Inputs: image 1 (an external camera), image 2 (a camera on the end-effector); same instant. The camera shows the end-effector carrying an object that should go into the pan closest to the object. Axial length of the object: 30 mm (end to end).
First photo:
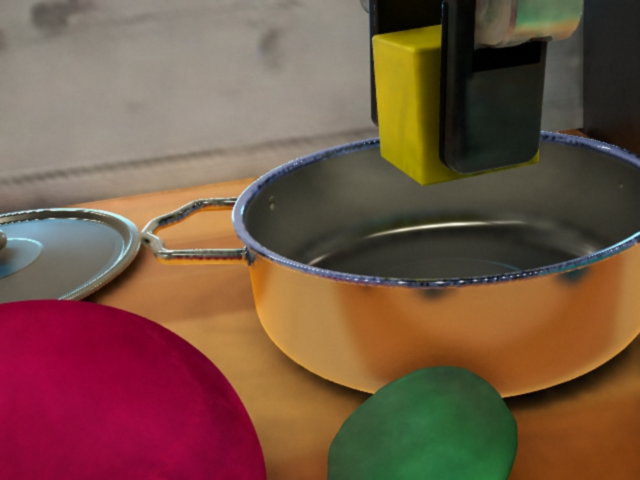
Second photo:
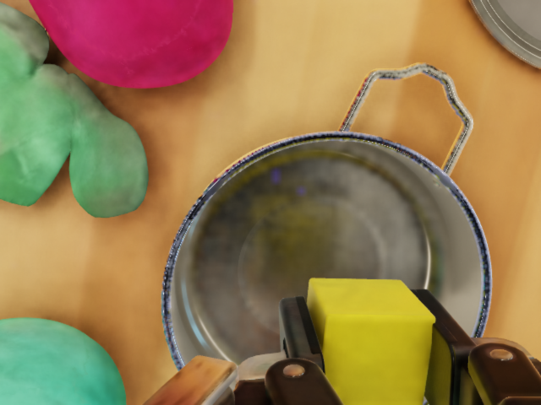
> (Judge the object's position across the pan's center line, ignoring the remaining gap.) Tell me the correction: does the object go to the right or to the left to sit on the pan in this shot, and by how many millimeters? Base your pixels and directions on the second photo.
To the left, 4.4 millimeters

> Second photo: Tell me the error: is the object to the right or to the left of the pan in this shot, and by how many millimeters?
To the right, 4.4 millimeters

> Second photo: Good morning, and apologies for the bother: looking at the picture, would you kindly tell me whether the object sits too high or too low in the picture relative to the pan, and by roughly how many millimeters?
Too low, by 6.2 mm
